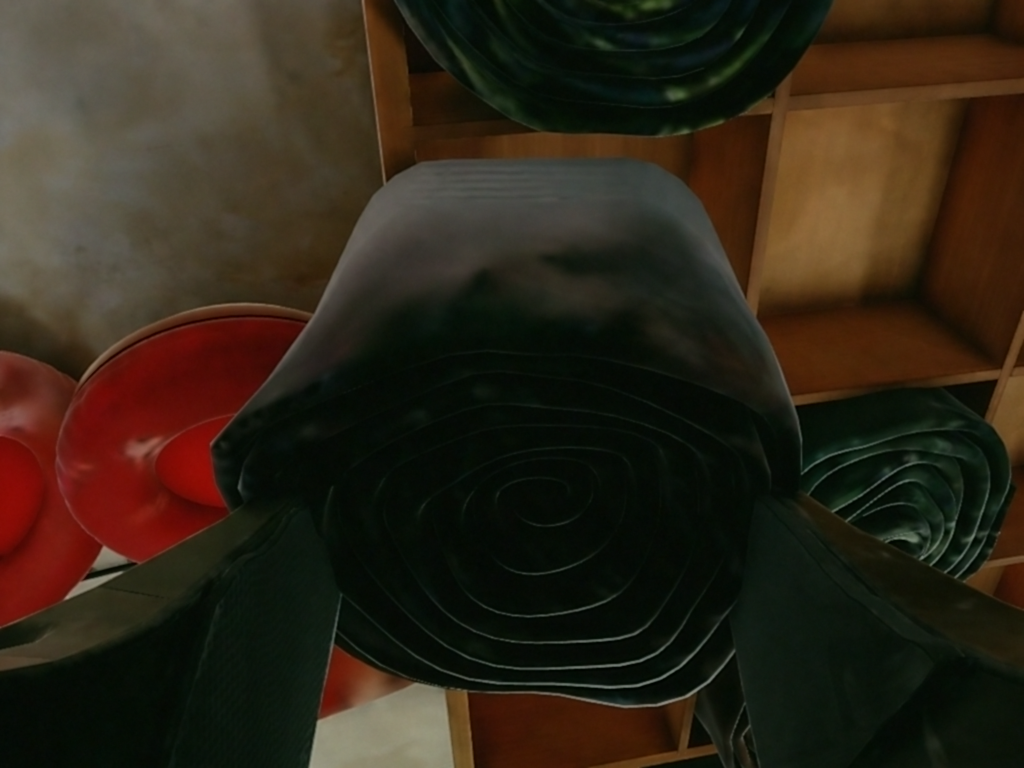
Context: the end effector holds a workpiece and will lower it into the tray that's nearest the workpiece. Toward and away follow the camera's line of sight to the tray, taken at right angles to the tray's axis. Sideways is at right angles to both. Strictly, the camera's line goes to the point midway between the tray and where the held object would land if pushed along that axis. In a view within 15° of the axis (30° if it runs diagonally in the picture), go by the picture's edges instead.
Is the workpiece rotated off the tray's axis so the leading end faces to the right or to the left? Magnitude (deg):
right, 11°
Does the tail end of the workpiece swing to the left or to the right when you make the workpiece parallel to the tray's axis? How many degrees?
right, 11°
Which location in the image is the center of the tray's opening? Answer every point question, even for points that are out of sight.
(594, 291)
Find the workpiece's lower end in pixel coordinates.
(531, 329)
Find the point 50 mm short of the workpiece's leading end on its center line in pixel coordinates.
(529, 472)
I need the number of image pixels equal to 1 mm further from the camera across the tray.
3.5
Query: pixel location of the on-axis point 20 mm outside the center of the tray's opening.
(617, 331)
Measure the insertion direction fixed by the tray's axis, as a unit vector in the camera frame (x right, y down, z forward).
[-0.17, -0.55, 0.82]
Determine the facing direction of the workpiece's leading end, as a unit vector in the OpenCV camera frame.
[0.03, -0.57, 0.82]
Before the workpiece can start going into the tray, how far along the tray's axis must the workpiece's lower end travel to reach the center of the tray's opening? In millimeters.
14.5 mm
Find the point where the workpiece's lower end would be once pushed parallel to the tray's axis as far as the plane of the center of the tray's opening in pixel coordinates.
(520, 299)
